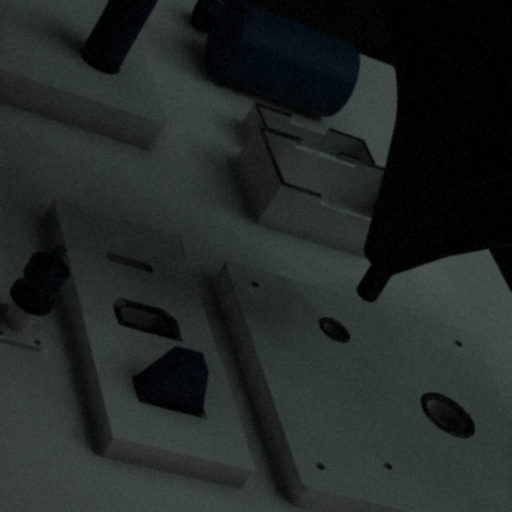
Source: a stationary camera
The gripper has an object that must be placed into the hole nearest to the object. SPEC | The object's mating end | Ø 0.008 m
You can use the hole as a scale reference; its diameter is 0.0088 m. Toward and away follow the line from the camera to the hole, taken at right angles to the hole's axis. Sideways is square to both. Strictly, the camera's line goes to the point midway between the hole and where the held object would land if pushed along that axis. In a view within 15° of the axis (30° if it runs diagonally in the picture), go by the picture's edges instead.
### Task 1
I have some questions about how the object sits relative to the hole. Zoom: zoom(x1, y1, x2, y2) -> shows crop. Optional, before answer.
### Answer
zoom(310, 230, 440, 360)
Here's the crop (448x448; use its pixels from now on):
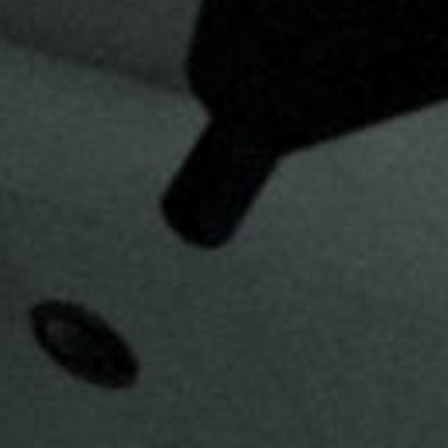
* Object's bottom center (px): (194, 221)
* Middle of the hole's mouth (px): (83, 343)
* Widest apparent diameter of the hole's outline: 87 px
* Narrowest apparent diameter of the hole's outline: 41 px
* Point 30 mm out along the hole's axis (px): (234, 126)
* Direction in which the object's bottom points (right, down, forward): [-0.39, 0.69, 0.61]
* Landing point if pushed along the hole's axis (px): (93, 365)
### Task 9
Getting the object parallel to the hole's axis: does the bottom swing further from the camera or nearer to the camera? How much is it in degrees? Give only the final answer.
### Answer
Nearer, 10°
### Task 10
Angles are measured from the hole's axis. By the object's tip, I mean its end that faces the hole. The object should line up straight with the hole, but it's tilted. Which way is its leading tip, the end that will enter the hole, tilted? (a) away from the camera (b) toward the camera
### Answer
a
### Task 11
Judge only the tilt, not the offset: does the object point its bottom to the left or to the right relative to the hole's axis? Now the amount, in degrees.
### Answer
Right, 2°
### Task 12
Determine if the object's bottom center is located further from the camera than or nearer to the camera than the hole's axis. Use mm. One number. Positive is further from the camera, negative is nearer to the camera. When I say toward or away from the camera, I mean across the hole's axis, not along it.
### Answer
-2.8
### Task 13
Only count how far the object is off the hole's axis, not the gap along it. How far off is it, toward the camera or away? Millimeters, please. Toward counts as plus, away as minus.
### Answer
+2.8 mm
